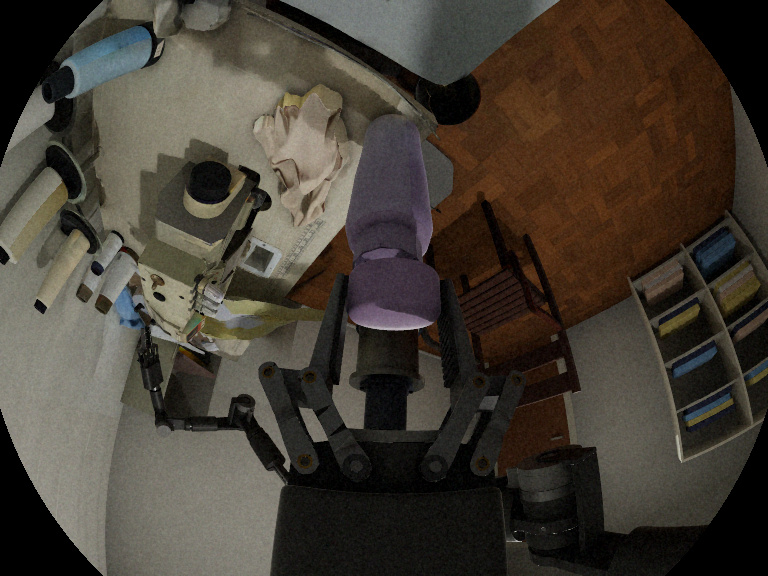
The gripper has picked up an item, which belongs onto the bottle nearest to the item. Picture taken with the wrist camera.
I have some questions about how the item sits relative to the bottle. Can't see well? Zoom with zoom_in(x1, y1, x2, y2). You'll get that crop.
zoom_in(300, 140, 490, 330)
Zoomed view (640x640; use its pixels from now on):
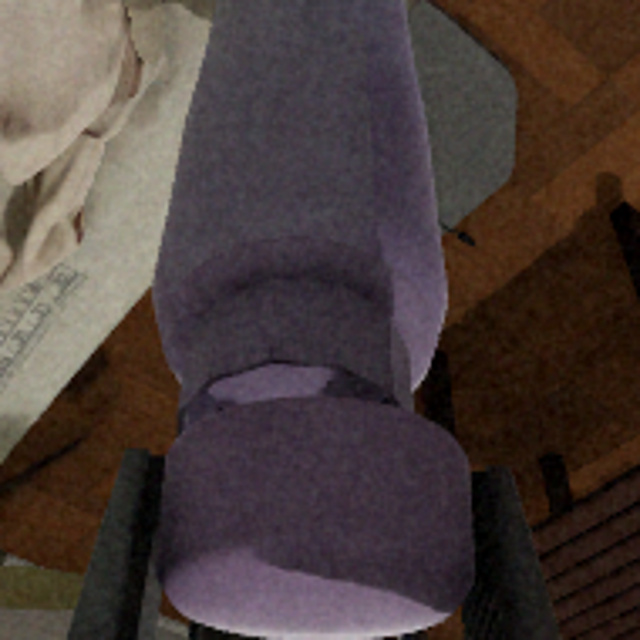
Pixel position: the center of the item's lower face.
(316, 466)
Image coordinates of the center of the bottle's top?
(294, 443)
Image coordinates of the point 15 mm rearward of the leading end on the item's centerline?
(315, 543)
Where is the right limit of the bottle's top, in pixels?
(414, 447)
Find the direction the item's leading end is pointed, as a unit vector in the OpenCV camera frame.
[0.03, -0.92, 0.38]
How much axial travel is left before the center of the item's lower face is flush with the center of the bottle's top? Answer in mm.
16.0 mm
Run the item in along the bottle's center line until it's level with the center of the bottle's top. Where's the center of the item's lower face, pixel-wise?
(318, 402)
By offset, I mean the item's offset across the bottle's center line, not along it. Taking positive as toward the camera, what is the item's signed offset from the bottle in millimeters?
+12.9 mm
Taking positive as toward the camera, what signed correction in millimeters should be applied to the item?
-12.9 mm
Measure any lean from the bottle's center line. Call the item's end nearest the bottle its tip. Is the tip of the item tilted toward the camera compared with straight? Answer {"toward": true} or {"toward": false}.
{"toward": true}
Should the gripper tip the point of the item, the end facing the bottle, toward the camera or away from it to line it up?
Away from it
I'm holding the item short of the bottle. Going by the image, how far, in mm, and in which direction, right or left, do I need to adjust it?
4.6 mm, left
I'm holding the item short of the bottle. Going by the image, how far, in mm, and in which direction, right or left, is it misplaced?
4.6 mm, right
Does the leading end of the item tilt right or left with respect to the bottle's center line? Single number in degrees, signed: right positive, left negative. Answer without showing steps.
-1
